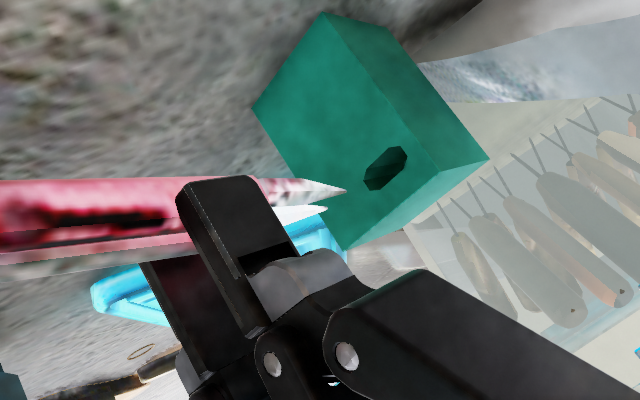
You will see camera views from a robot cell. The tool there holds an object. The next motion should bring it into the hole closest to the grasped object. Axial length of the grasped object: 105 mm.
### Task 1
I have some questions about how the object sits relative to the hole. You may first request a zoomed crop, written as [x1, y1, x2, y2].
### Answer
[230, 70, 430, 270]
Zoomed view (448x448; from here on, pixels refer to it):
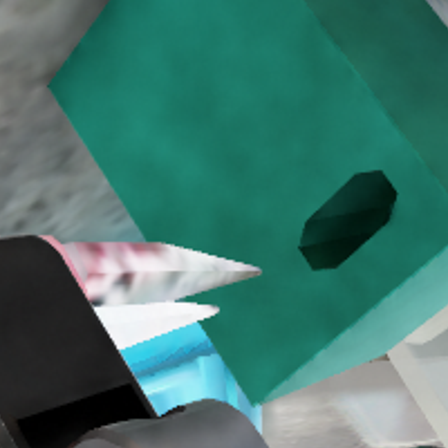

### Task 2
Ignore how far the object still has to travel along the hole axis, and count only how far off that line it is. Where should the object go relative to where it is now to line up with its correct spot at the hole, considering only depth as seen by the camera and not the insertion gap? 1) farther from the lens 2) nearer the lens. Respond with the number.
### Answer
2

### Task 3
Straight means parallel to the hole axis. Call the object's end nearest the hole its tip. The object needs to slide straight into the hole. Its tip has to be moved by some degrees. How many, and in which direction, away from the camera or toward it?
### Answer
2 degrees, away from the camera.

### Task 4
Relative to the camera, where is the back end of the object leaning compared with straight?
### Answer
Away from the camera

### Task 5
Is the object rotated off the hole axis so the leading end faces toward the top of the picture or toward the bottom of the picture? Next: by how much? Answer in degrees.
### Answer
down, 6°
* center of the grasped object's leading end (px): (237, 290)
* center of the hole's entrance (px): (345, 221)
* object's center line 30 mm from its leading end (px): (95, 301)
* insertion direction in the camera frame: [0.62, -0.15, 0.77]
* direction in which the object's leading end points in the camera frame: [0.67, -0.05, 0.74]
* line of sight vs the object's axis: 40°
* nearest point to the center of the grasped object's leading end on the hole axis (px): (257, 239)
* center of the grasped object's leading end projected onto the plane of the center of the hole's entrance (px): (326, 267)
